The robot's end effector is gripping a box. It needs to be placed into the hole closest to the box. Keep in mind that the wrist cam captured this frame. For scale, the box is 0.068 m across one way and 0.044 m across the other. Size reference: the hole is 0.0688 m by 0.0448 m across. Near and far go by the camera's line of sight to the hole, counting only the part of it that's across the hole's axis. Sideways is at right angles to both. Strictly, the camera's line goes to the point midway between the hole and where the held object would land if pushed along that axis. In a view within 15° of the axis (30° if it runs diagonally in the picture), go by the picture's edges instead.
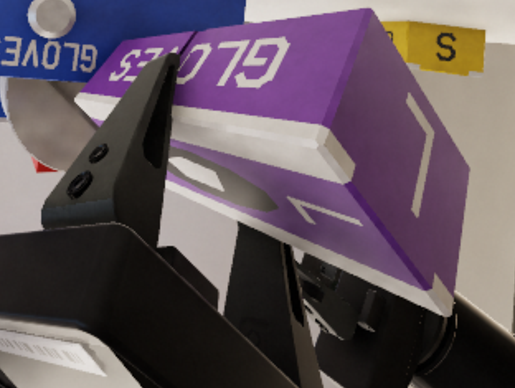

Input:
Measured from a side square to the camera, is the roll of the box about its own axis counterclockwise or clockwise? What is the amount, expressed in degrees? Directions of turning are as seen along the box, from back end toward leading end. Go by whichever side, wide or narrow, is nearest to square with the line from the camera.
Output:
Clockwise, 32°
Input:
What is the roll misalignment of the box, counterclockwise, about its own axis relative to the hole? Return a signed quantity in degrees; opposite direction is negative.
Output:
0
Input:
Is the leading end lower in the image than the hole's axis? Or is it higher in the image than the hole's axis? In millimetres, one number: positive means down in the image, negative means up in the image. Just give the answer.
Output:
0
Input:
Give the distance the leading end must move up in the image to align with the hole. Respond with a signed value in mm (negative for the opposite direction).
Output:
0
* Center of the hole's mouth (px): [96, 85]
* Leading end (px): [137, 110]
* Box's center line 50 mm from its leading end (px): [199, 121]
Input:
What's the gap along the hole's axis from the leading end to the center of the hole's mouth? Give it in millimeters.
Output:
Hard to tell at this size: roughly 39 to 66 mm. A closer look would settle it.
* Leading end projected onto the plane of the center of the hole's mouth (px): [98, 86]
